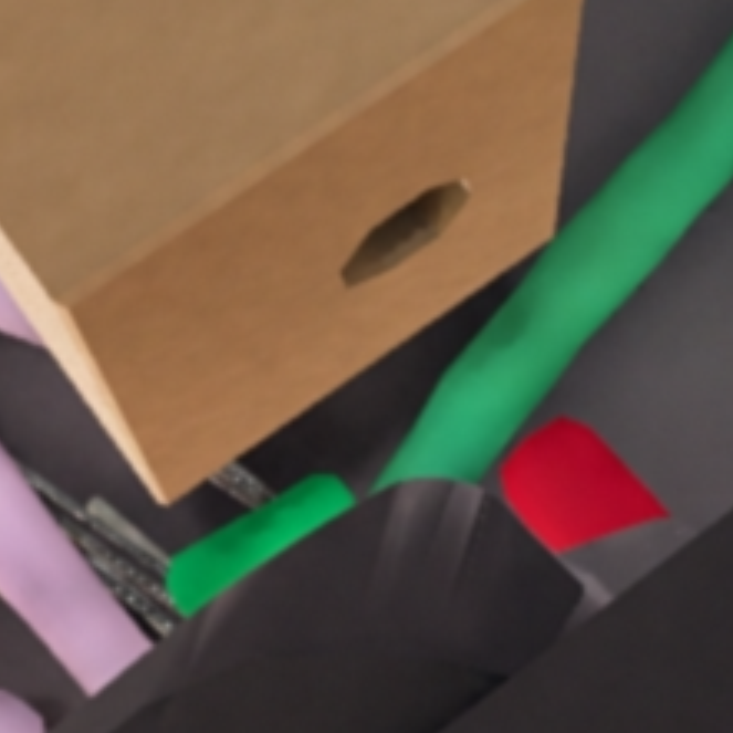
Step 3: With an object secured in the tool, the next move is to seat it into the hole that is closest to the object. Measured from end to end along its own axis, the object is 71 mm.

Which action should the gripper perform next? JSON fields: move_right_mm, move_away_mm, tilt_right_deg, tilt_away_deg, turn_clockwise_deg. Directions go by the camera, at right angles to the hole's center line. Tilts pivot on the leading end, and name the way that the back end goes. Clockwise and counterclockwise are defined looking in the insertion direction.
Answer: {"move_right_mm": 1.6, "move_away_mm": 4.4, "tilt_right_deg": -1, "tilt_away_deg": -2, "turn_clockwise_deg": 0}
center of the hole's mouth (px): (405, 233)
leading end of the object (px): (526, 437)
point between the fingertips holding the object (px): (709, 675)
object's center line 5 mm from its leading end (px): (584, 511)
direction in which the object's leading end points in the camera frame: [-0.61, -0.77, 0.21]
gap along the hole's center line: 14.4 mm
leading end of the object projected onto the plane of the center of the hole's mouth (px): (369, 232)
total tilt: 2°
